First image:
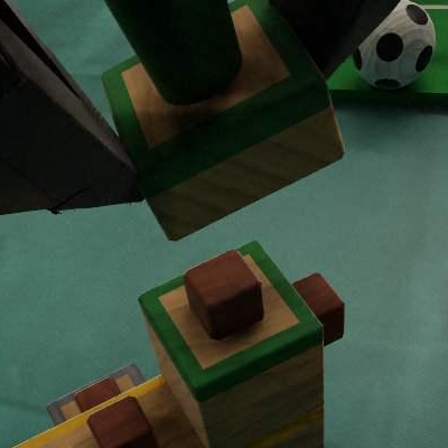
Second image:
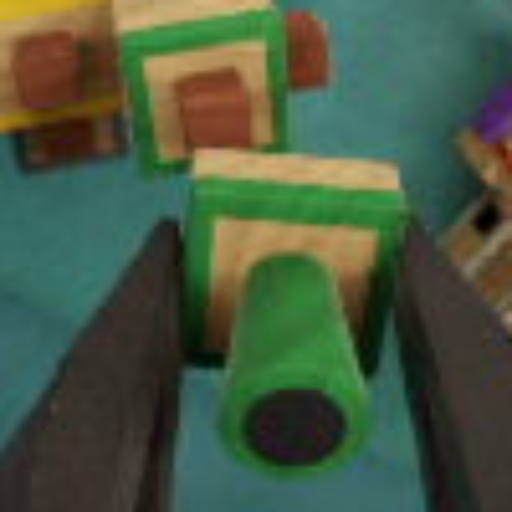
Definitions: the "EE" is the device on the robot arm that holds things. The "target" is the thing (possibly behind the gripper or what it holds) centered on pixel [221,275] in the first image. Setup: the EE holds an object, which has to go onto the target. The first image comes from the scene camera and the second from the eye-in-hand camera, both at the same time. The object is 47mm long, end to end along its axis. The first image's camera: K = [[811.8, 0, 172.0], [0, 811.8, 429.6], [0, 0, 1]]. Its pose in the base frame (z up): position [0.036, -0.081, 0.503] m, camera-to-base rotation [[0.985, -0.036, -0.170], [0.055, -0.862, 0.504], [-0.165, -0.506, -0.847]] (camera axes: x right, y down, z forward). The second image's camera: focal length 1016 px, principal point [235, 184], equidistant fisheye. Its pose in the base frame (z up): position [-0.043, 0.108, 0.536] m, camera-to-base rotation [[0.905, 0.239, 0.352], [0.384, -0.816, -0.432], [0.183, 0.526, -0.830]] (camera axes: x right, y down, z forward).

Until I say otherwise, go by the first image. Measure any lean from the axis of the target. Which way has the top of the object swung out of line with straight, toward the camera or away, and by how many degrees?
Away from the camera, 3°
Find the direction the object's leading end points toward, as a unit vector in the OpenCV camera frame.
[0.38, 0.50, 0.78]
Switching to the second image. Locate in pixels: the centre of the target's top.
[219, 129]
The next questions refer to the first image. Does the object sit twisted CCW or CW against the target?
It sits twisted 11° CW.
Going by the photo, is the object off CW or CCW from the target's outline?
It's off 11° CW.
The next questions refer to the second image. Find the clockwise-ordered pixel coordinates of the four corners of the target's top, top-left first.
[182, 105], [250, 93], [256, 152], [190, 164]
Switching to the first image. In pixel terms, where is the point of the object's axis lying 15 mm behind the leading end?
[201, 78]
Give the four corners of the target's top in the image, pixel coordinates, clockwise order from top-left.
[181, 269], [233, 244], [262, 282], [207, 308]
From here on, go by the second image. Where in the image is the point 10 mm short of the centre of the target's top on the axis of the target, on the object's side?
[229, 156]
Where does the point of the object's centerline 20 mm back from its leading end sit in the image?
[288, 308]
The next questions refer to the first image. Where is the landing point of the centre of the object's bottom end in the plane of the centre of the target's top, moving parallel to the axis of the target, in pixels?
[248, 276]
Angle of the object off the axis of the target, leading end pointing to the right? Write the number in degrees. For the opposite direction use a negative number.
13
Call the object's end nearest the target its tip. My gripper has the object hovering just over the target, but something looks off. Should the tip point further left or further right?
Further left.
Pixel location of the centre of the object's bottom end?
[232, 150]
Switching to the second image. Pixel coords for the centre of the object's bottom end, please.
[285, 241]
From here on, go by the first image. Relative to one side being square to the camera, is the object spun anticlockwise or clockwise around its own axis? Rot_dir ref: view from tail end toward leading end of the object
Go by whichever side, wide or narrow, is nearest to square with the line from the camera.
Anticlockwise
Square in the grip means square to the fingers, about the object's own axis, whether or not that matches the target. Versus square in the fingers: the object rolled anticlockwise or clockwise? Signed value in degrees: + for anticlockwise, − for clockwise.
-9
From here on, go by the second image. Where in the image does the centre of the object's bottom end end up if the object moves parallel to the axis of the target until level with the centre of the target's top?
[246, 141]
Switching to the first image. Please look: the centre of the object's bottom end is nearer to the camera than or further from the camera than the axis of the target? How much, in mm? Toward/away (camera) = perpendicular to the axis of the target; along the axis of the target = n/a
2 mm nearer
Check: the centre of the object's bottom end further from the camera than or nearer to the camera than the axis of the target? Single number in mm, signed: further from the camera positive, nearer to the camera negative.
-2
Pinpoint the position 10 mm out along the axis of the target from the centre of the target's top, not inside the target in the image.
[215, 242]
